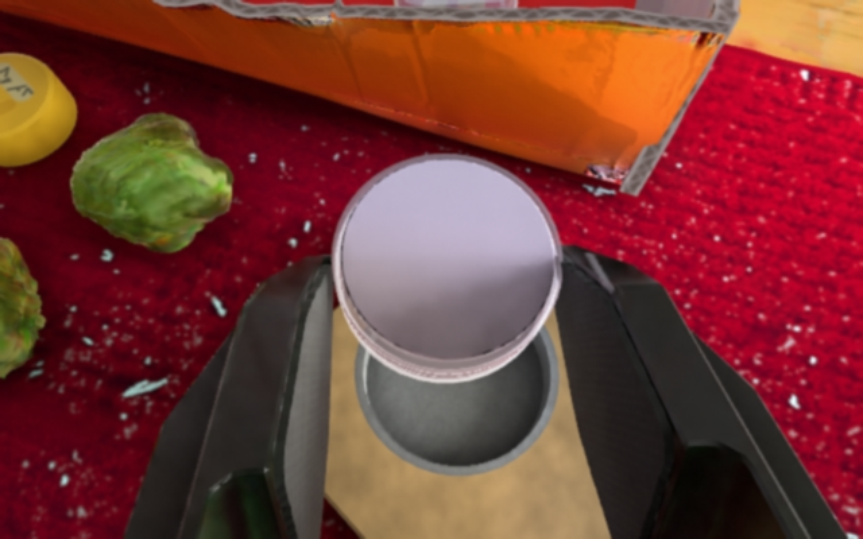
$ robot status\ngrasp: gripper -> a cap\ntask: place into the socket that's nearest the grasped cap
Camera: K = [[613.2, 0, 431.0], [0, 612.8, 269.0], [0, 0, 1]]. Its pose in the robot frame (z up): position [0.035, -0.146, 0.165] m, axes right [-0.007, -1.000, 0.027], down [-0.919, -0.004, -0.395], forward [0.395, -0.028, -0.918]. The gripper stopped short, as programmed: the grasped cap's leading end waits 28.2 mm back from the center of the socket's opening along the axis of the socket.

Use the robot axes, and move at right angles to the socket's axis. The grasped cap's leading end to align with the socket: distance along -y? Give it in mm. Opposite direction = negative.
4.1

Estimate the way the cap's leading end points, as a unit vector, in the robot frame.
[0.06, 0.01, -1.00]

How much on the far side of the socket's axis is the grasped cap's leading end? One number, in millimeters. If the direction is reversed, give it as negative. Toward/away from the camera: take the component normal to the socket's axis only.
8.5

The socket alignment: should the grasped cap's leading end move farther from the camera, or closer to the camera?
closer

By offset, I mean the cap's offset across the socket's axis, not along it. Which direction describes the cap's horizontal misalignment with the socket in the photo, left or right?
Left

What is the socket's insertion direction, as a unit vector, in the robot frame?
[0.00, 0.00, -1.00]

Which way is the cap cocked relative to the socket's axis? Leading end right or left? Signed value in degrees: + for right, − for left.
-1
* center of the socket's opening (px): (457, 368)
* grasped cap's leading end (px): (443, 279)
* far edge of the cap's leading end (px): (461, 188)
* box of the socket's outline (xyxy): [363, 281, 550, 466]
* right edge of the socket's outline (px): (550, 386)
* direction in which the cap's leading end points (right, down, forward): [-0.04, 0.34, 0.94]
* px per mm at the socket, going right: 4.6
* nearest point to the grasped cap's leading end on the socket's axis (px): (467, 329)
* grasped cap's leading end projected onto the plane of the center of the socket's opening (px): (437, 327)
